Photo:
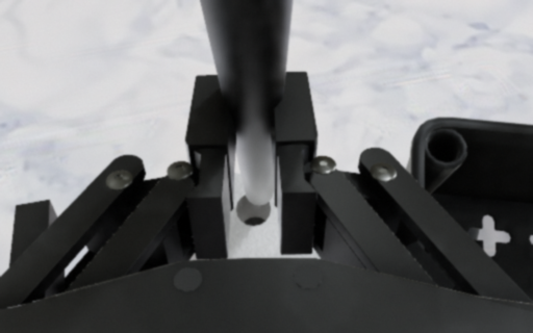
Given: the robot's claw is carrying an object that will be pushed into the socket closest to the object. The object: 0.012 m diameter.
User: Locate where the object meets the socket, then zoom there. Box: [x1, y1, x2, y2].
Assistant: [180, 110, 320, 250]
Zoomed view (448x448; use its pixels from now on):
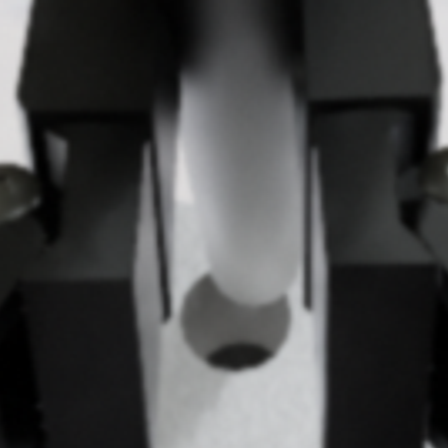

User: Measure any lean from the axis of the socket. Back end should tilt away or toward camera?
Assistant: away

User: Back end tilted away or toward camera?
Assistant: toward

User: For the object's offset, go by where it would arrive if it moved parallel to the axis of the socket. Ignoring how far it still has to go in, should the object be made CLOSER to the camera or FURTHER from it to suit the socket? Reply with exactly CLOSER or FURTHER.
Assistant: CLOSER

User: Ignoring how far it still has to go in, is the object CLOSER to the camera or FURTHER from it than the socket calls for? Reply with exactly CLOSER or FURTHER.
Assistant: FURTHER

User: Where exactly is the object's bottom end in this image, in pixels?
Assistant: (254, 261)

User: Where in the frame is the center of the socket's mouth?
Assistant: (235, 317)

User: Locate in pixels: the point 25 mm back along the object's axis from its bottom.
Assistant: (252, 230)

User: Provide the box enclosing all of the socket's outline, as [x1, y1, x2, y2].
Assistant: [180, 265, 290, 370]

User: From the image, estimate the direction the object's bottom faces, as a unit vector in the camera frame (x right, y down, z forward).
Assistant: [0.00, 0.20, 0.98]

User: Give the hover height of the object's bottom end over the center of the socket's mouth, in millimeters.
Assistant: 14.0

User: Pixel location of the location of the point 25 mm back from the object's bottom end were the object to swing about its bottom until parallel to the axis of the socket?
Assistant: (251, 189)

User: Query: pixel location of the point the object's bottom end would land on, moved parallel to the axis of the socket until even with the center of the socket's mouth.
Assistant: (256, 296)
